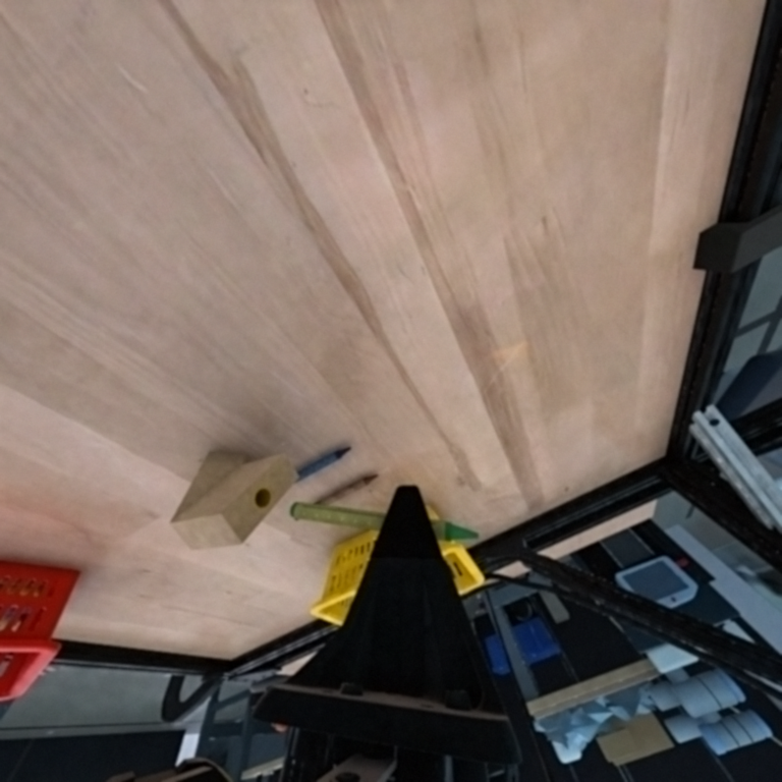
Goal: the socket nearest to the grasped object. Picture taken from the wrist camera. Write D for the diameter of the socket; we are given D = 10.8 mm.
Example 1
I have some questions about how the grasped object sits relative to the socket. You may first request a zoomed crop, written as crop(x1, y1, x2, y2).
crop(190, 430, 330, 570)
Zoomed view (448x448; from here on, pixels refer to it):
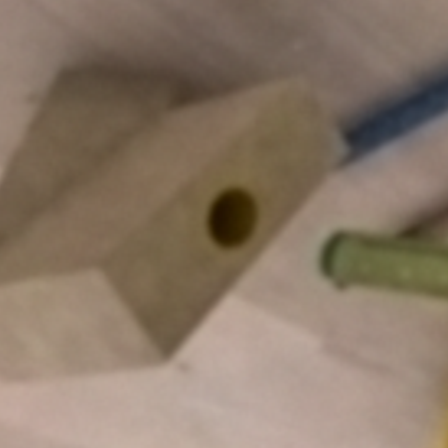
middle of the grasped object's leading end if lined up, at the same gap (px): (351, 194)
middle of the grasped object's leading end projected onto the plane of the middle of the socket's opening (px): (210, 274)
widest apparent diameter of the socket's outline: 63 px
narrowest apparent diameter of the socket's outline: 50 px
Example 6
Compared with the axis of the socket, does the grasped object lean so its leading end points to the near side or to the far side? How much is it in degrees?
9.4° to the near side
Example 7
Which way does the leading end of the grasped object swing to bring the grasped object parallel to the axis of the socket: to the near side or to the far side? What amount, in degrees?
9.4° to the far side
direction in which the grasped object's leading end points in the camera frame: [-0.96, 0.02, 0.29]
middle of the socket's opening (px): (233, 217)
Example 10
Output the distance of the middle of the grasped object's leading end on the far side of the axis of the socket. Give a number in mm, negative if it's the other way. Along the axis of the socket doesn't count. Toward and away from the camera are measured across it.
-4.7
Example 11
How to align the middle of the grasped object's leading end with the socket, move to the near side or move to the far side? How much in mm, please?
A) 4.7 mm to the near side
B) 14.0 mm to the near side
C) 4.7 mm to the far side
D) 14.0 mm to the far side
C
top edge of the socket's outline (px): (233, 187)
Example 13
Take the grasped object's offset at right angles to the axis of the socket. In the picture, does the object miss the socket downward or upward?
It misses downward in the picture.
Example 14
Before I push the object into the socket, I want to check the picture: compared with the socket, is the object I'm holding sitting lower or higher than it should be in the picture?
lower
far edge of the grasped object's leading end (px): (347, 250)
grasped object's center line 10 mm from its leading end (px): (385, 261)
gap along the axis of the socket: 29.1 mm
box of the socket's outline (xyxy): [206, 187, 258, 249]
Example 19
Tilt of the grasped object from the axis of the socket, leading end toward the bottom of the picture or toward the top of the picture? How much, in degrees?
14.3° up
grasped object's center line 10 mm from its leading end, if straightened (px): (380, 246)
